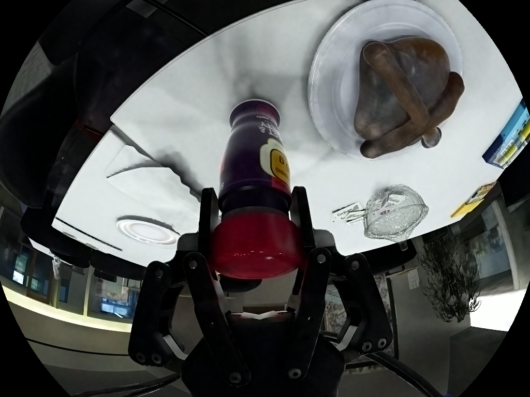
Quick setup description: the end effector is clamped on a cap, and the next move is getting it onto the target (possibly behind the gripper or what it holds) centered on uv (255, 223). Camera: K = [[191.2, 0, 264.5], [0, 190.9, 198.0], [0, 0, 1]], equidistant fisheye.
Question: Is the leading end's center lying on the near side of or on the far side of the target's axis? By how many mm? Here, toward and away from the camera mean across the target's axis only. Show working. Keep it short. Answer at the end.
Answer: Leading end at (255, 236), target at (255, 223)
Gap along the axis ≈ 8.2 mm
Pushed straight on, it lands at (255, 223)
Its miss has a component of 0.3 px to the far side
Scale that way ≈ 0.68 px/mm
Offset = 0.3 / 0.68 = 0.4 mm
Answer: Far side, 0.4 mm
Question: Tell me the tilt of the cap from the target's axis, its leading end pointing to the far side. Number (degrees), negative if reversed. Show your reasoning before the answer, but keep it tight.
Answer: If it were straight, the cap would be seen about 69° from end-on
It's seen about 63° from end-on
Its tail end leans 69 - 63 = 6° to the near side, so its leading end points to the far side
Answer: 6
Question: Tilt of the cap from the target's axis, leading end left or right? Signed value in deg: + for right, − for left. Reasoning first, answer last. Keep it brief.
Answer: Leading end at (255, 236)
20 mm back along its center line: (257, 267)
If it were straight, that would be at (256, 268)
The difference has a component of 1.1 px right
At about 1.8 px/mm, that's 1.1 / 1.8 = 0.6 mm
Its tail end leans asin(0.6 / 20) = 2° that way, so its leading end points left
Answer: -2
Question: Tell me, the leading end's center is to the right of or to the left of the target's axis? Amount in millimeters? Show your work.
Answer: Leading end at (255, 236), target at (255, 223)
Gap along the axis ≈ 8.2 mm
Pushed straight on, it lands at (255, 223)
Its miss has a component of 0.4 px right
Scale that way ≈ 1.62 px/mm
Offset = 0.4 / 1.62 = 0.2 mm
Answer: Right, 0.2 mm
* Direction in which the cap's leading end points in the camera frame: [-0.07, -0.78, 0.62]
